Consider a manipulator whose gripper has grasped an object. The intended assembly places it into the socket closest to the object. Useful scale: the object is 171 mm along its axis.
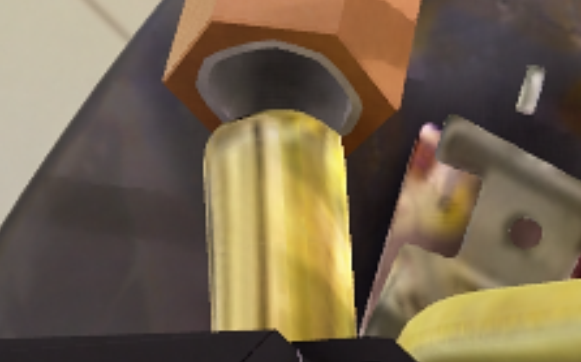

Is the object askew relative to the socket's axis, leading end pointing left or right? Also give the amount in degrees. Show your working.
Leading end at [270, 118]
20 mm back along its center line: [280, 265]
If it were straight, that would be at [239, 244]
The difference has a component of 44.4 px right
At about 7.86 px/mm, that's 44.4 / 7.86 = 5.6 mm
Its rear end leans asin(5.6 / 20) = 16° that way, so its leading end points left
Answer: 16° left
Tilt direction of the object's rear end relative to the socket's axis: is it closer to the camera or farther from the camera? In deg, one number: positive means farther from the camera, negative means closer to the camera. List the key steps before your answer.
If it were straight, the object would be seen about 54° from end-on
It's seen about 70° from end-on
Its rear end leans 70 - 54 = 16° farther from the camera, so its leading end points closer to the camera
Answer: +16
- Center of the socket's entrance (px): [278, 96]
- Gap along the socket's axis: 3.9 mm
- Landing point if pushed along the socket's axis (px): [276, 94]
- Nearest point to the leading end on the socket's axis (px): [272, 120]
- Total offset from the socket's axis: 0.5 mm
